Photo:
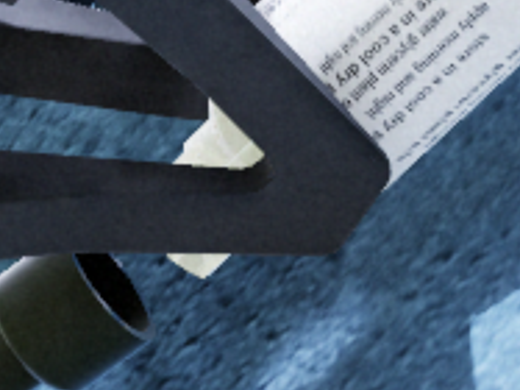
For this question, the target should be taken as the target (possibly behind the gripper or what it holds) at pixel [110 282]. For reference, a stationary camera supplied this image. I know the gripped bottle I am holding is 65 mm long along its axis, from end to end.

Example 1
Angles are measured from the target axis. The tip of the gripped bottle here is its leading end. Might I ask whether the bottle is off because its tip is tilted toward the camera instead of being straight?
No
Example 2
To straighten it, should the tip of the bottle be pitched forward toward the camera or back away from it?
The tip should be pitched forward toward the camera.
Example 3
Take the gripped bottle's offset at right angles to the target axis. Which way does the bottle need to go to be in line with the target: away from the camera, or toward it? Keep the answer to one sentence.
It needs to go away from the camera.
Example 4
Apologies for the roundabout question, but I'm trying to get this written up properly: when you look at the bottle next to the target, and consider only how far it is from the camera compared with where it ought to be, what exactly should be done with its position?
Move it farther from the camera
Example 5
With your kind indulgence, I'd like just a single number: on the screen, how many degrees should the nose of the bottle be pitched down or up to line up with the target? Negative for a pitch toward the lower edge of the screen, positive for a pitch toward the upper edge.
+6°
